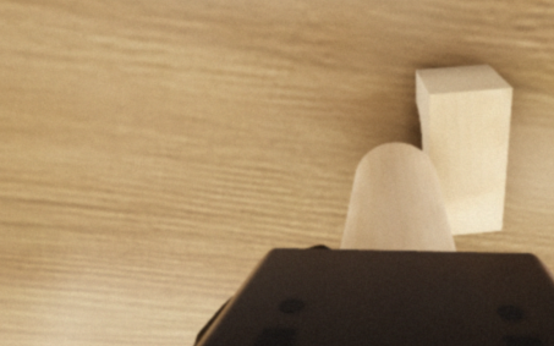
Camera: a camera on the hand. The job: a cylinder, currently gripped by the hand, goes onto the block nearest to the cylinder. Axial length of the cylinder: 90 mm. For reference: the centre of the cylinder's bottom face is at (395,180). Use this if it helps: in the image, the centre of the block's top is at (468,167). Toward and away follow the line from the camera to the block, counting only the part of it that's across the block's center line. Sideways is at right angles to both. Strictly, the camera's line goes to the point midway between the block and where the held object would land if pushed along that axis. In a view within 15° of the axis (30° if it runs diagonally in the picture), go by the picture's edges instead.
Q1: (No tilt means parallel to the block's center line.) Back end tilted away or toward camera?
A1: toward
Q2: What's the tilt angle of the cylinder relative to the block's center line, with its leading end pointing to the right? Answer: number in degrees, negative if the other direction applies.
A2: 3
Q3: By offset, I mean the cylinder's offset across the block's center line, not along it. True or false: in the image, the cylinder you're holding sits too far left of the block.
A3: True
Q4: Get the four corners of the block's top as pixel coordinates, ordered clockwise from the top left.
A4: (429,94), (513,87), (502,231), (429,238)
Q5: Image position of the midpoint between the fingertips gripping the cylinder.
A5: (400,303)
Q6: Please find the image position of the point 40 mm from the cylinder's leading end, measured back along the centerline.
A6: (397,233)
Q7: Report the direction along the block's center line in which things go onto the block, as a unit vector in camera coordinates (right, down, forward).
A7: [-0.07, -0.42, 0.91]
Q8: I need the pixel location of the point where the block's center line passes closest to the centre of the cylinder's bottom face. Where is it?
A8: (472,175)
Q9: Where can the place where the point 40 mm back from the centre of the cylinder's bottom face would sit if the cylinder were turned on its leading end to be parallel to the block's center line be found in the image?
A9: (413,251)
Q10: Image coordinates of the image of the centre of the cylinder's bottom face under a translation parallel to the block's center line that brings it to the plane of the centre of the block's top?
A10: (394,173)
